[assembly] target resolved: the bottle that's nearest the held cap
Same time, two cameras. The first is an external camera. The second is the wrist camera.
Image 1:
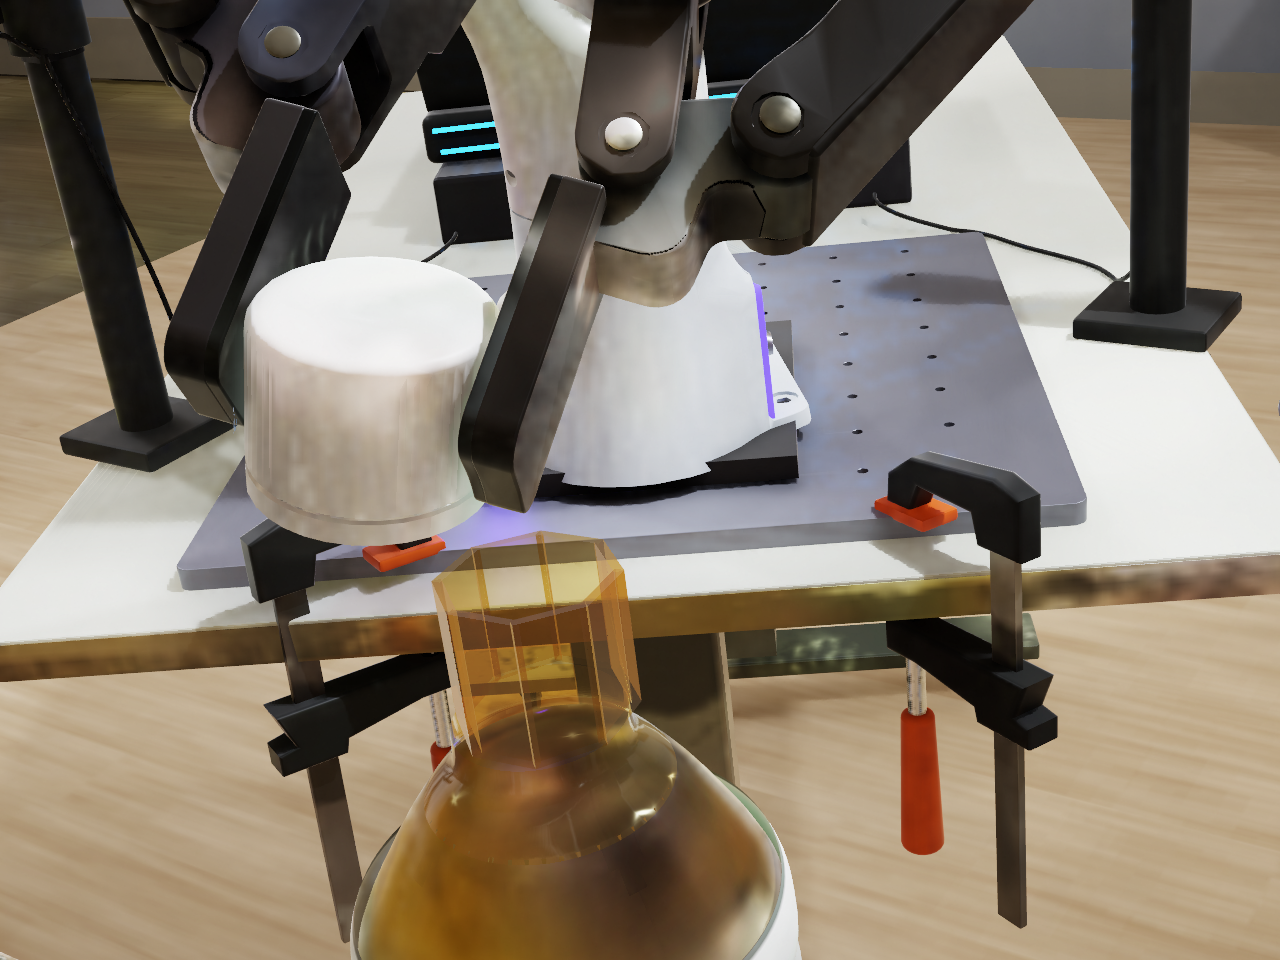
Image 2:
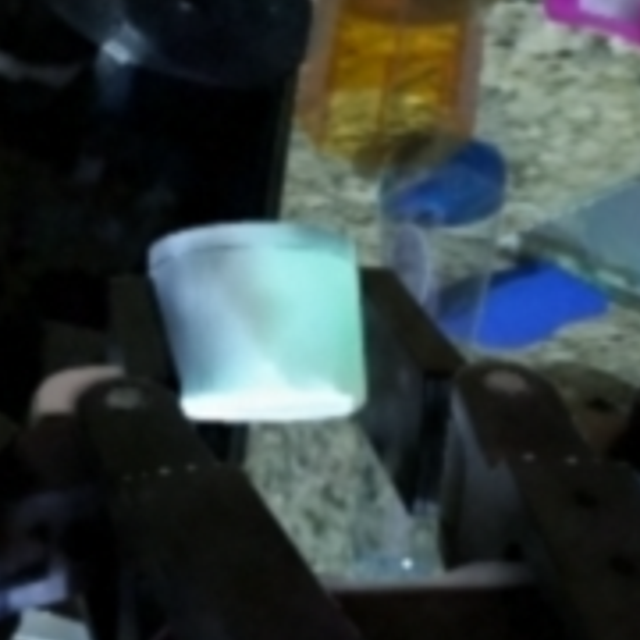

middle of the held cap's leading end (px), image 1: (370, 475)
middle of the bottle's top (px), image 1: (526, 575)
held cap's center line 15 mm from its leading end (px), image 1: (371, 376)
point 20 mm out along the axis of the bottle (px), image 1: (505, 443)
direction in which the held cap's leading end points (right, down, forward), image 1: [-0.09, 0.83, 0.56]
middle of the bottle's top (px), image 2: (381, 129)
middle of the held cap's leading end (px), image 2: (250, 250)
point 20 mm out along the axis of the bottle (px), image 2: (363, 246)
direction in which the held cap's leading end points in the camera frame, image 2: [0.02, -0.95, 0.32]
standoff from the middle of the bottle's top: 20 mm
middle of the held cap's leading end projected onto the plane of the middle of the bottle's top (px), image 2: (273, 138)
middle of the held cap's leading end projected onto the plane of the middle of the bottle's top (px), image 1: (397, 611)
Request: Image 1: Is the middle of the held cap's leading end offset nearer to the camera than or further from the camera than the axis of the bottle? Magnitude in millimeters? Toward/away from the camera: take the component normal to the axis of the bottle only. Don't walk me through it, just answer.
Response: nearer, 4 mm
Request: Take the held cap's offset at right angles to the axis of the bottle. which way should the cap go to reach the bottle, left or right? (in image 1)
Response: right
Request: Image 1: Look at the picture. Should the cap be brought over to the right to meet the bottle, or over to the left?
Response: right
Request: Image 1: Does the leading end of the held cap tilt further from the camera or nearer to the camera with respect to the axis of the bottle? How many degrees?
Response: further, 11 degrees
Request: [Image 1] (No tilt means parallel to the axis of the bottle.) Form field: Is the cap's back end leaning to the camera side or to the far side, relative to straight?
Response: The back end leans 11° to the camera side.
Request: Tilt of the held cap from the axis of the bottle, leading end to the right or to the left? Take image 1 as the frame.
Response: left
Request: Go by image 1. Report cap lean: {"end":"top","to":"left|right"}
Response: {"end":"top","to":"right"}
